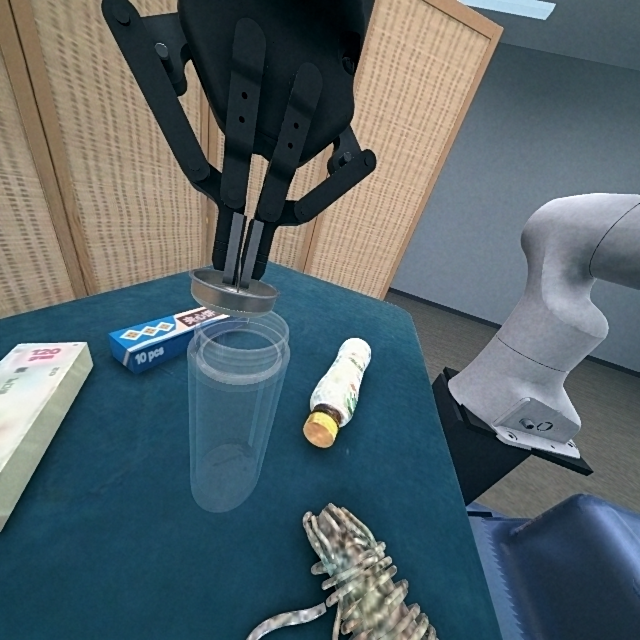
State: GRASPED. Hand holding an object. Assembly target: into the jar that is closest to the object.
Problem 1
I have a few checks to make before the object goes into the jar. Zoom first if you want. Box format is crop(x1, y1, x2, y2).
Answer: crop(110, 190, 340, 420)
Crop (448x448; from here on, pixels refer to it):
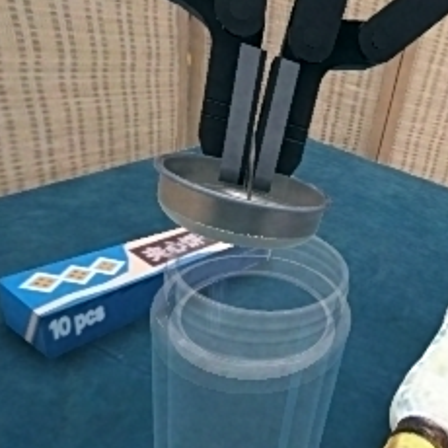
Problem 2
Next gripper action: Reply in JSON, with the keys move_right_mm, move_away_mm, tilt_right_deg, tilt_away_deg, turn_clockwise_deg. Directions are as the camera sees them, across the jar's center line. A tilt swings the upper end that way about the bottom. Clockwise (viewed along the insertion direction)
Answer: {"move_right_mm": 8.7, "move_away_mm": 0.1, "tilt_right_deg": -6, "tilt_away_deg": -10, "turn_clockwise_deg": 0}
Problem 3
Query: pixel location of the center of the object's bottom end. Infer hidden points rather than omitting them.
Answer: [240, 224]
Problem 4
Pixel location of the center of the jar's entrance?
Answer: [264, 260]
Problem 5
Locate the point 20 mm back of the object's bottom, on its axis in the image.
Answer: [253, 164]
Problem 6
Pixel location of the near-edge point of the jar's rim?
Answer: [262, 309]
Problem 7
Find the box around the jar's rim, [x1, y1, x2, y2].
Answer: [176, 223, 342, 309]
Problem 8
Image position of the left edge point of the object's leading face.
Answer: [165, 208]
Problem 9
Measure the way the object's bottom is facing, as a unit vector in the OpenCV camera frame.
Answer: [-0.31, 0.91, 0.28]
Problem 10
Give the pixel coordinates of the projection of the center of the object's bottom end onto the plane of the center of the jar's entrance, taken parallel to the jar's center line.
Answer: [237, 257]
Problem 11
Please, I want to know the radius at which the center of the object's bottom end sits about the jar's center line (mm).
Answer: 8.7 mm
